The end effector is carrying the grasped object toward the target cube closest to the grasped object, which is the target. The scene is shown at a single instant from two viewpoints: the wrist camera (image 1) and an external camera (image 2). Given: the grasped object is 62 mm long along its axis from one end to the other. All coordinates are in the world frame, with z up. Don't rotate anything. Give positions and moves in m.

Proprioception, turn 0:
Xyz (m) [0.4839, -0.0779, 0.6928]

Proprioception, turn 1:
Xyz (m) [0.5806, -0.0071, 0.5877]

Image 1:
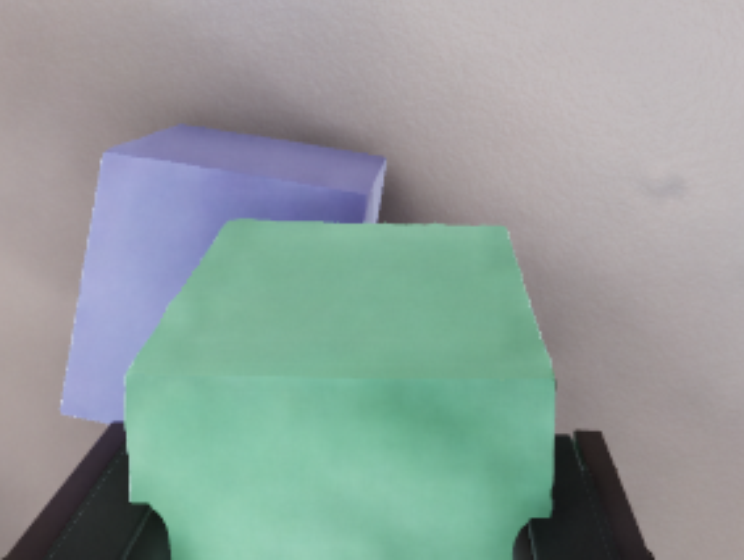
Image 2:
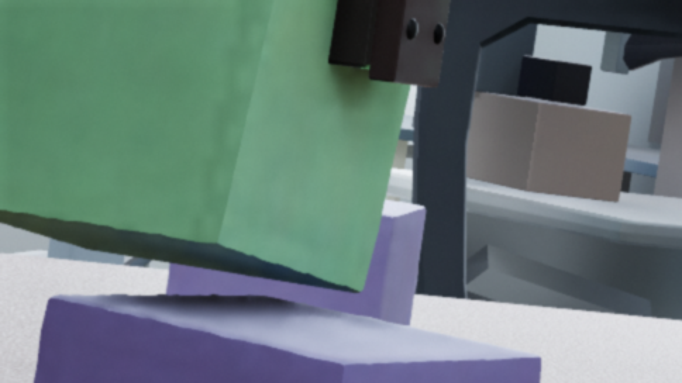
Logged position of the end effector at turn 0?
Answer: [0.4839, -0.0779, 0.6928]
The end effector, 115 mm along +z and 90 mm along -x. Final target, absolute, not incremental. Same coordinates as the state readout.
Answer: [0.4906, -0.0071, 0.7027]
